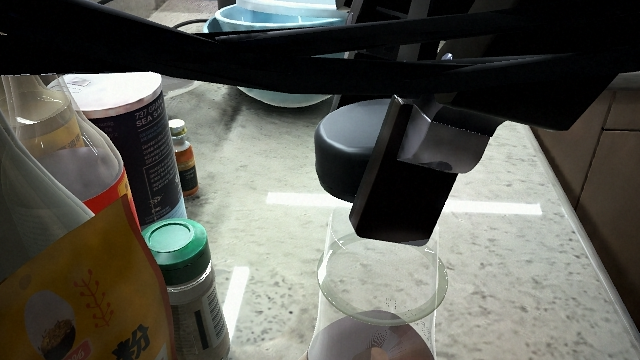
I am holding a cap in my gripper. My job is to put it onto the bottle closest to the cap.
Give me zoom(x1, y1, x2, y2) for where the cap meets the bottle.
zoom(280, 80, 490, 290)
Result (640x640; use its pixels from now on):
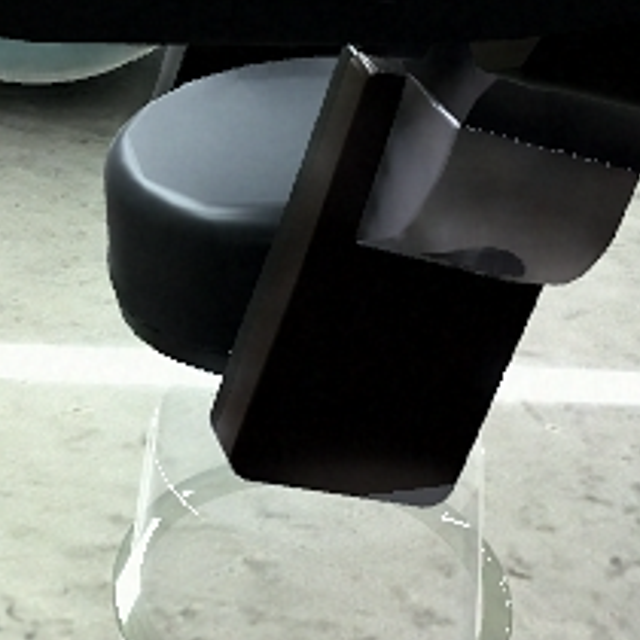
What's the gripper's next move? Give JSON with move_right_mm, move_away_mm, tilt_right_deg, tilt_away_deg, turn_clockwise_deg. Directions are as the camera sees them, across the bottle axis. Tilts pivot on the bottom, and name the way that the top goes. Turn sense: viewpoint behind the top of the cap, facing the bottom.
{"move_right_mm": 1.3, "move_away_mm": -18.5, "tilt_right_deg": 7, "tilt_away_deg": -3, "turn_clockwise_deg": 0}
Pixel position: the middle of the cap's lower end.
(312, 276)
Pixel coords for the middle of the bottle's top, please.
(315, 434)
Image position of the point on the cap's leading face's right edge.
(518, 269)
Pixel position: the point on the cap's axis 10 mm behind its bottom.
(306, 186)
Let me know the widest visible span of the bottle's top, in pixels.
339
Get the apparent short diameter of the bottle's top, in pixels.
211
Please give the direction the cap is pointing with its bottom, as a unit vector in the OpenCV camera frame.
[0.12, 0.86, 0.50]
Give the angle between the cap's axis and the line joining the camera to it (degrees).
60
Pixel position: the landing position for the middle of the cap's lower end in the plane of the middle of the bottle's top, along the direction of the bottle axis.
(309, 319)
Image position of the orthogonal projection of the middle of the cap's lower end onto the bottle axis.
(318, 389)
